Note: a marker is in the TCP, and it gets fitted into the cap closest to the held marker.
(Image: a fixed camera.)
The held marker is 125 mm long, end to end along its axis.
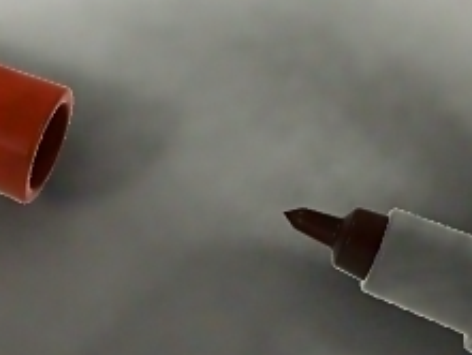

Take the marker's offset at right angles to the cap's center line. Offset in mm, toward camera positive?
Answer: 3.4 mm

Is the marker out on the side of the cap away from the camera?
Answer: No

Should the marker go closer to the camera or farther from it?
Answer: Farther

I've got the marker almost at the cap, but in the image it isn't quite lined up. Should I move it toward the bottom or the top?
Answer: bottom

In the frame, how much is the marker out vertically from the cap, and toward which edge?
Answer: 2.9 mm, toward the top edge
